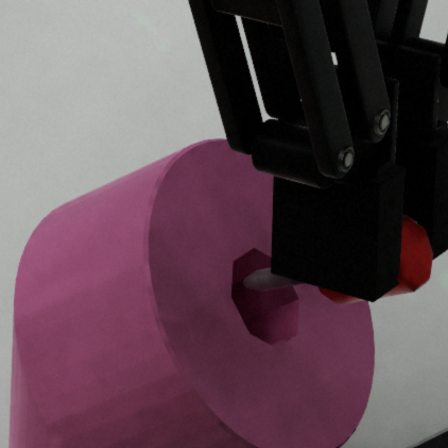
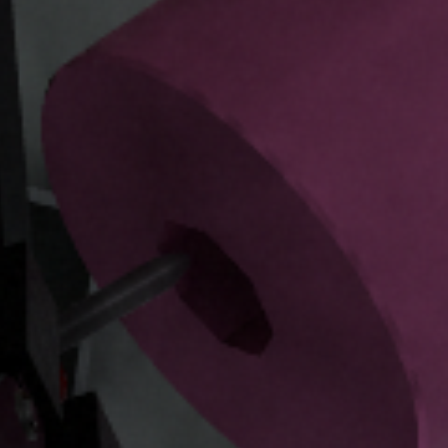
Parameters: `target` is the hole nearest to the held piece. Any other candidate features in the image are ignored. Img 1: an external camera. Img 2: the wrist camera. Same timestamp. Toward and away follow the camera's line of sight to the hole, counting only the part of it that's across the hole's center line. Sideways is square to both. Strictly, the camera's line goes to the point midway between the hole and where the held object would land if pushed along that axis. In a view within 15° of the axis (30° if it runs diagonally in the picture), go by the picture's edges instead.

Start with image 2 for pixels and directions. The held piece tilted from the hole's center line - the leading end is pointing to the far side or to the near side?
near side
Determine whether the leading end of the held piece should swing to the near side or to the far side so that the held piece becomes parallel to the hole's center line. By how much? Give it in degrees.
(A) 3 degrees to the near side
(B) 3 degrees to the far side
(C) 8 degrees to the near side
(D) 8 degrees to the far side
D
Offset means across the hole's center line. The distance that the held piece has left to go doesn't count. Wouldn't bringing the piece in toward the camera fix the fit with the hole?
No
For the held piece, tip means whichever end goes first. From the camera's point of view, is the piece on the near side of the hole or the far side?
The near side.
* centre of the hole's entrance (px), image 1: (265, 298)
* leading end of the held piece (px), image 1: (245, 283)
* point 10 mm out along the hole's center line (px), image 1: (311, 279)
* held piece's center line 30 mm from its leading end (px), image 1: (398, 255)
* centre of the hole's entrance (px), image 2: (213, 288)
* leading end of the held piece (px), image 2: (188, 256)
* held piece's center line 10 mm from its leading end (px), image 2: (102, 308)
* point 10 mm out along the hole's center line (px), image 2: (140, 344)
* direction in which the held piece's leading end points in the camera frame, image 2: [0.85, -0.49, 0.19]
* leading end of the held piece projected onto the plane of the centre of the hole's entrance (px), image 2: (213, 237)
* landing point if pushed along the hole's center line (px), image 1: (229, 289)
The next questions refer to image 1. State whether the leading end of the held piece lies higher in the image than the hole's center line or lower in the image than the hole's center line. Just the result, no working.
higher
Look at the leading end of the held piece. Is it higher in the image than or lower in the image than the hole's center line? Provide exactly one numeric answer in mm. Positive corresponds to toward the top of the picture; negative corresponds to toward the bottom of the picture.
3
